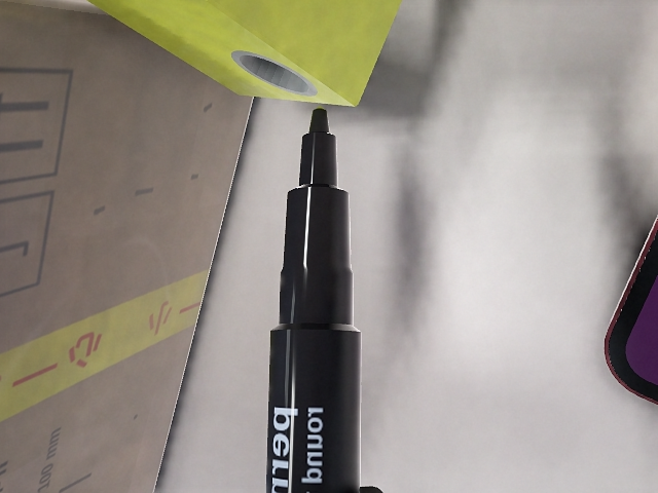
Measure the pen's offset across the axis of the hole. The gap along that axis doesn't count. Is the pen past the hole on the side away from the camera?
No
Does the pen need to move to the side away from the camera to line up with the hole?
Yes
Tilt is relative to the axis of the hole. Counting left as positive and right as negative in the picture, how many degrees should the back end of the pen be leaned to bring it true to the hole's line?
21°
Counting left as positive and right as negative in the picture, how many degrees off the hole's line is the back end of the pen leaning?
-21°
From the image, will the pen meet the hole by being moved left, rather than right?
Yes
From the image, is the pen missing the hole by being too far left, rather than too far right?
No
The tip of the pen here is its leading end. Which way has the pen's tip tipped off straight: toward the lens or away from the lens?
Away from the lens, by 9°.
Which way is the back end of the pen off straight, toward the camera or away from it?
Toward the camera, by 9°.
